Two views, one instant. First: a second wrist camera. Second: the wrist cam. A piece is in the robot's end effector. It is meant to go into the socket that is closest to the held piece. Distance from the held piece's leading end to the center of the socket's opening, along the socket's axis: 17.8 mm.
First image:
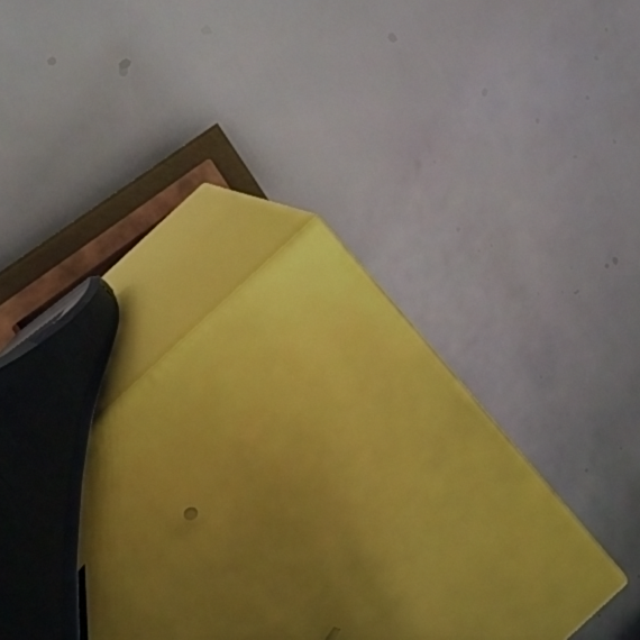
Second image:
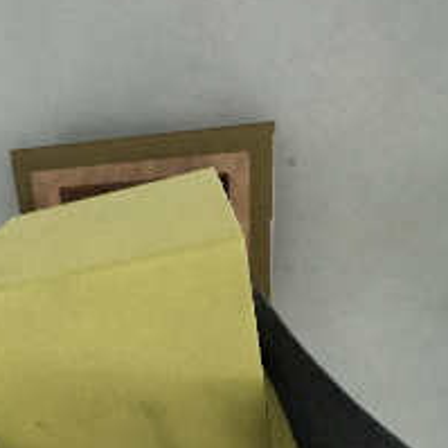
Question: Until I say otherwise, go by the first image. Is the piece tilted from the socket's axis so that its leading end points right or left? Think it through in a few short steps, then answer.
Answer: Leading end at (194, 369)
50 mm back along its center line: (262, 542)
If it were straight, that would be at (306, 473)
The difference has a component of 41.0 px left
At about 7.44 px/mm, that's 41.0 / 7.44 = 5.5 mm
Its back end leans asin(5.5 / 50) = 6° that way, so its leading end points right
=> right
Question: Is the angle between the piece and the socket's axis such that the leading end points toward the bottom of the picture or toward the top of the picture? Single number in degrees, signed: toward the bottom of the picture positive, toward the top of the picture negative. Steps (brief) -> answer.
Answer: Leading end at (194, 369)
50 mm back along its center line: (262, 542)
If it were straight, that would be at (306, 473)
The difference has a component of 67.6 px toward the bottom of the picture
At about 8.24 px/mm, that's 67.6 / 8.24 = 8.2 mm
Its back end leans asin(8.2 / 50) = 9° that way, so its leading end points toward the top of the picture
=> -9
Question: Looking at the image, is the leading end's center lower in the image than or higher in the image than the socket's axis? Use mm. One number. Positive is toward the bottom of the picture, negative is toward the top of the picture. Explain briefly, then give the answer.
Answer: Leading end at (194, 369), socket at (179, 349)
Gap along the axis ≈ 17.8 mm
Pushed straight in, it lands at (175, 351)
Its miss has a component of 2.0 px toward the bottom of the picture
Scale that way ≈ 3.92 px/mm
Offset = 2.0 / 3.92 = 0.5 mm
=> 0.5
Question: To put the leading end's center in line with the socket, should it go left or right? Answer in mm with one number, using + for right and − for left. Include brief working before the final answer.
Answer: Leading end at (194, 369), socket at (179, 349)
Gap along the axis ≈ 17.8 mm
Pushed straight in, it lands at (175, 351)
Its miss has a component of 3.8 px left
Scale that way ≈ 3.75 px/mm
Offset = 3.8 / 3.75 = 1.0 mm
=> 1.0
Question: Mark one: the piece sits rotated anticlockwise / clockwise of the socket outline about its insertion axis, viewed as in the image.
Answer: anticlockwise
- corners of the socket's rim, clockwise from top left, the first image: (10, 326), (204, 187), (327, 369), (152, 521)
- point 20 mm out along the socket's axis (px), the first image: (202, 369)
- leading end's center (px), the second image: (134, 286)
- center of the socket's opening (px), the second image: (142, 270)
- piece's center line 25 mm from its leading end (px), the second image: (126, 326)
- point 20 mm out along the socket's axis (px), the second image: (133, 284)
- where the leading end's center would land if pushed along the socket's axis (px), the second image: (142, 273)
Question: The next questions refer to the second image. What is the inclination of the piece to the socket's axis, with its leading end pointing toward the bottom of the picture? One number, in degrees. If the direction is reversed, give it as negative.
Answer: -10
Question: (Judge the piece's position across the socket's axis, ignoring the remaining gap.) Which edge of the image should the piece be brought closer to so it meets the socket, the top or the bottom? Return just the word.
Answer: top
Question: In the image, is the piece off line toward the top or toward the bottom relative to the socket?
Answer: Toward the bottom
